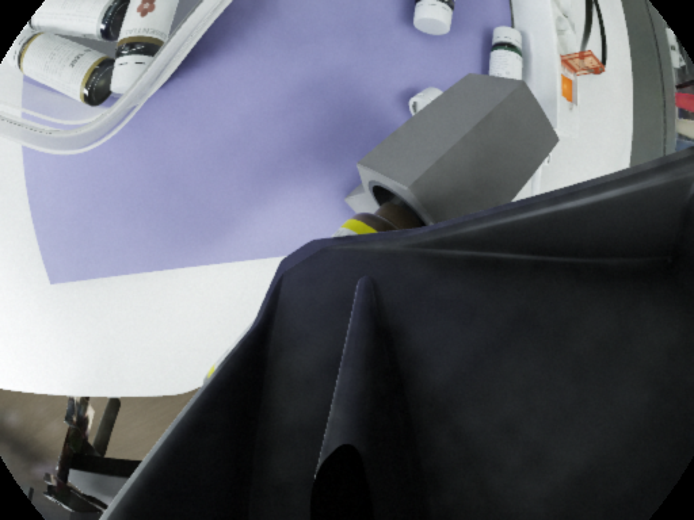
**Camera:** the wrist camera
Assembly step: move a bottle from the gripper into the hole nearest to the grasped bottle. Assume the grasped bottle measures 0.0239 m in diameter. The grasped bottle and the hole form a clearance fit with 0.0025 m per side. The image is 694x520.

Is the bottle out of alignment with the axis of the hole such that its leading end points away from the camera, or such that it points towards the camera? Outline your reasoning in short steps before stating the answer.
If it were straight, the bottle would be seen about 77° from end-on
It's seen about 67° from end-on
Its back end leans 77 - 67 = 10° towards the camera, so its leading end points away from the camera
Answer: away
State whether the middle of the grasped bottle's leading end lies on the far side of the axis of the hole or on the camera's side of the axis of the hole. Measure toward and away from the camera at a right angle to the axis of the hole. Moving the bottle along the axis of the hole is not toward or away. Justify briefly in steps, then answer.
Leading end at (403, 223), hole at (405, 221)
Gap along the axis ≈ 2.4 mm
Pushed straight in, it lands at (409, 217)
Its miss has a component of 5.3 px towards the camera
Scale that way ≈ 0.83 px/mm
Offset = 5.3 / 0.83 = 6.4 mm
Answer: camera's side
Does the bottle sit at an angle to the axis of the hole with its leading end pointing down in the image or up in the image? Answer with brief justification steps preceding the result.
Leading end at (403, 223)
10 mm back along its center line: (380, 248)
If it were straight, that would be at (378, 247)
The difference has a component of 2.5 px down in the image
At about 3.62 px/mm, that's 2.5 / 3.62 = 0.7 mm
Its back end leans asin(0.7 / 10) = 4° that way, so its leading end points up in the image
Answer: up
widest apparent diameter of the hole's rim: 94 px
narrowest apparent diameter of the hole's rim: 23 px
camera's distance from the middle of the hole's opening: 8.5 cm
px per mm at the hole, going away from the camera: 0.8
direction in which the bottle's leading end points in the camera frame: [0.67, -0.72, 0.17]
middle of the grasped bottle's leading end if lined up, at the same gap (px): (399, 226)
